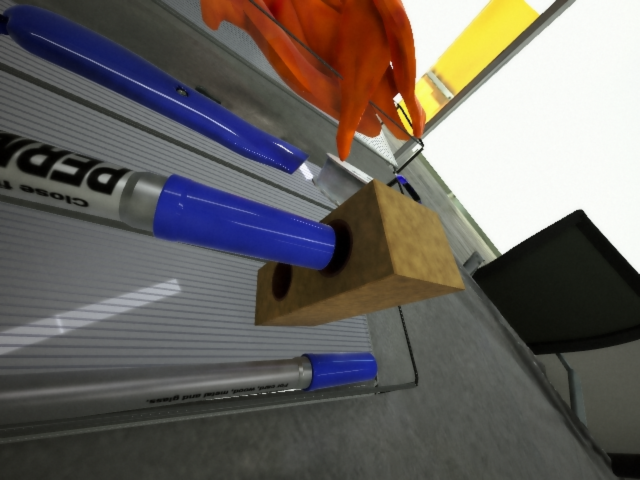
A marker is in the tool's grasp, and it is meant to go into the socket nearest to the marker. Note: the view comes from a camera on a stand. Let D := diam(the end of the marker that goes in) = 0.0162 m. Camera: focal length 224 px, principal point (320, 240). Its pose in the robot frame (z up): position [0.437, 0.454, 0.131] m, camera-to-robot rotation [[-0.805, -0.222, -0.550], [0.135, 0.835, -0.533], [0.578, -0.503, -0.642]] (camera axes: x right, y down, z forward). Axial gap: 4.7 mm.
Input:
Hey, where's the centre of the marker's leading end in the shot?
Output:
(324, 247)

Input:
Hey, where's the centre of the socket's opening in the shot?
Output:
(331, 247)

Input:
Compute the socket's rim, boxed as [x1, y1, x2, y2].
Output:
[316, 222, 350, 274]

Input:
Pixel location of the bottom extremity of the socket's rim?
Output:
(325, 273)

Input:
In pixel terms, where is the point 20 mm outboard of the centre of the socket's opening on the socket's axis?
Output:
(282, 234)

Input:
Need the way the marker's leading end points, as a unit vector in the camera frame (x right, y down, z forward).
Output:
[0.88, 0.24, 0.41]

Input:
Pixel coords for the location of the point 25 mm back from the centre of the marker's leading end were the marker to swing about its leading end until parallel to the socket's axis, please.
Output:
(254, 230)

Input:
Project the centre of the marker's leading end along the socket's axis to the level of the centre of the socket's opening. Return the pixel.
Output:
(334, 250)

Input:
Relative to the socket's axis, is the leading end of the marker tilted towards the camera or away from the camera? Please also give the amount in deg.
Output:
9° towards

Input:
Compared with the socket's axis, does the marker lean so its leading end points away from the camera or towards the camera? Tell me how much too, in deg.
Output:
9° towards

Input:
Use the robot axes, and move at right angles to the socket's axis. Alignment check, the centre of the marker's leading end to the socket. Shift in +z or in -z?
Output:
-z

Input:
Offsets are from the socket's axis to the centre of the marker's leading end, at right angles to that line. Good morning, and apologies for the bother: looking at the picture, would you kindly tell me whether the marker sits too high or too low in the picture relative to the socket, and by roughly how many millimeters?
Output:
Too low, by 1 mm

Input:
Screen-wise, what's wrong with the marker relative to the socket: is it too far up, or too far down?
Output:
It's too far down on the screen.

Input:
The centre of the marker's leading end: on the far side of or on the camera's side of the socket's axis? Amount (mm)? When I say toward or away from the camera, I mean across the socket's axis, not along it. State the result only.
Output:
2 mm to the camera's side

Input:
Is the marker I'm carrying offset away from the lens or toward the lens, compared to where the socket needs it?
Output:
It's offset toward the lens.

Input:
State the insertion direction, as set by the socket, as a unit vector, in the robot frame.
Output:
[-1.00, 0.00, 0.00]

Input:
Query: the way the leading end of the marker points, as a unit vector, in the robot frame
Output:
[-0.99, 0.10, 0.12]

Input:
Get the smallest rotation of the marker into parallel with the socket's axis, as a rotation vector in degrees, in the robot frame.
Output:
[0, -7, 6]

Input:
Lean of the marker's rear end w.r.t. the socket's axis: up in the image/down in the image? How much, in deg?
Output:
0°
